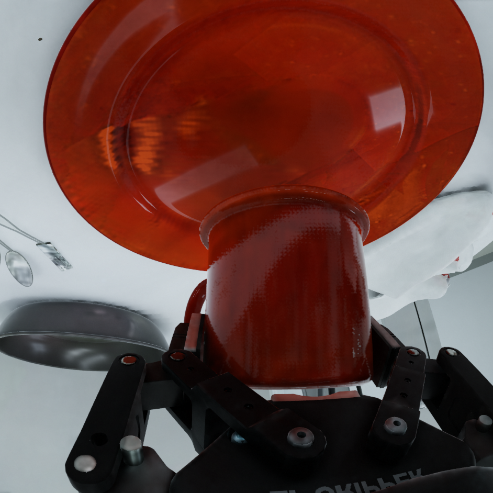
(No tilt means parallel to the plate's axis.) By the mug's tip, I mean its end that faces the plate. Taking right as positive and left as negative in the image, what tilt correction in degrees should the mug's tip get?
-9°
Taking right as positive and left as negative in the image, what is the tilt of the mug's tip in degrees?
9°
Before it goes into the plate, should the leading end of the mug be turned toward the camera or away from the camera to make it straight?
away
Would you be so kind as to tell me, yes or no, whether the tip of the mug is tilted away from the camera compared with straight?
No
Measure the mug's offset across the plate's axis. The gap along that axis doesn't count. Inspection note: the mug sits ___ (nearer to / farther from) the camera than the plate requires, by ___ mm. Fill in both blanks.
Farther from, 17.4 mm
